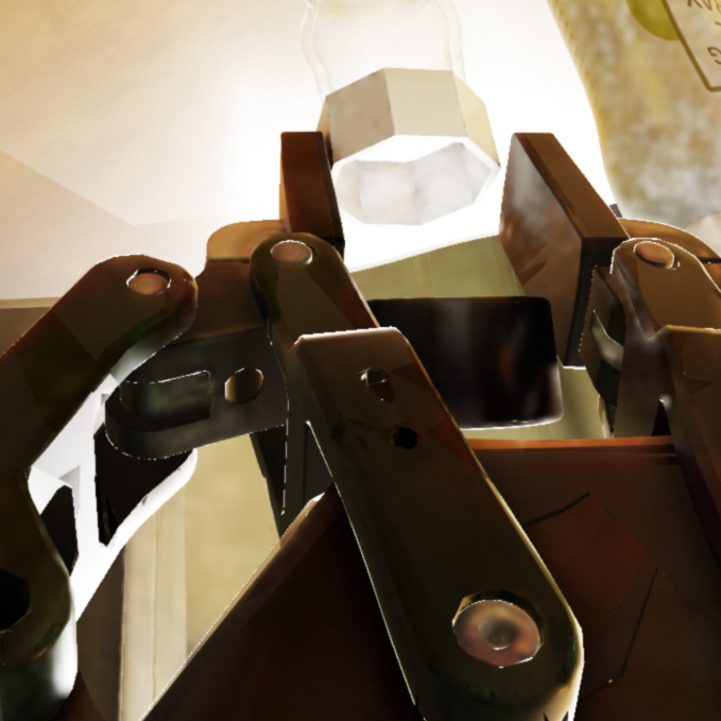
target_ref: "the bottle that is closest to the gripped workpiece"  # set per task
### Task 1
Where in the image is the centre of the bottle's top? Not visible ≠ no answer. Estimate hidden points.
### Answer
[410, 185]
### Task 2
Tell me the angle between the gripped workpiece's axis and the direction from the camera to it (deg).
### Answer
88
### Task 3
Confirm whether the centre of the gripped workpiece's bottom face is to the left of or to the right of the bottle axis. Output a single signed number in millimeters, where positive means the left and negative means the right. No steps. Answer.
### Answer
-0.2
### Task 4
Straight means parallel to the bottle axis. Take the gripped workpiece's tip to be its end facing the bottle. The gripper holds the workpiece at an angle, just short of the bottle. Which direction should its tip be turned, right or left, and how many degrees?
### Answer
Left, 6 degrees
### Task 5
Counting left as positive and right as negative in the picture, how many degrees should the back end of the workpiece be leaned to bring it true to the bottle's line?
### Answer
-6°
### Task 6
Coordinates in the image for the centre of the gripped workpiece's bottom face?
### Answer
[432, 299]
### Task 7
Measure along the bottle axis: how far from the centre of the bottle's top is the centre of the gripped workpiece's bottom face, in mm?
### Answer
20.8 mm
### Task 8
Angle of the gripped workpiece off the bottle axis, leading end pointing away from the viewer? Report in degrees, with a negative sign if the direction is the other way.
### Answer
-24
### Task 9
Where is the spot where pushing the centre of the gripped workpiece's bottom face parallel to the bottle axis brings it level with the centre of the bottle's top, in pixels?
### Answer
[411, 184]
